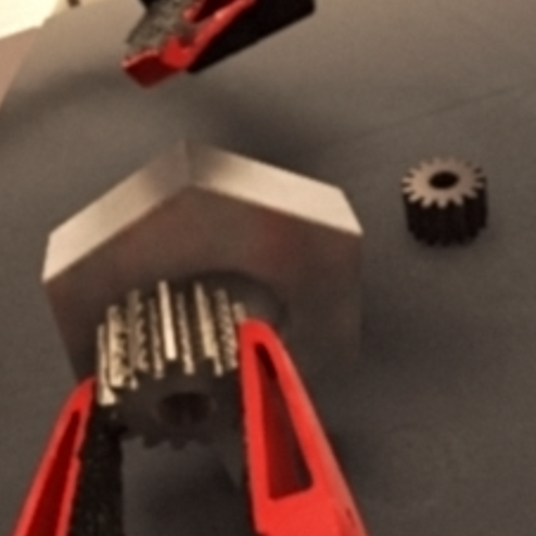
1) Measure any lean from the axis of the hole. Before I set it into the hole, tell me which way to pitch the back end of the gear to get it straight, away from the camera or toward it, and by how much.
Toward the camera by 7°
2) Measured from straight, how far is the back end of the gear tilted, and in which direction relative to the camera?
7°, away from the camera
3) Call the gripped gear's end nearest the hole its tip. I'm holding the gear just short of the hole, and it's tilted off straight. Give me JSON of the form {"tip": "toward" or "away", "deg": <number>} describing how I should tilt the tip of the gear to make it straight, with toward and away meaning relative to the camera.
{"tip": "away", "deg": 7}
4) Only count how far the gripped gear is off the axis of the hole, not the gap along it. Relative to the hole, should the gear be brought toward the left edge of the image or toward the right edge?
It should be brought toward the right edge.
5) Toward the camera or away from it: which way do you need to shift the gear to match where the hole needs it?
Away
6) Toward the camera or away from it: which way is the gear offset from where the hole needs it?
Toward
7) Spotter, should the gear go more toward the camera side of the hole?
No
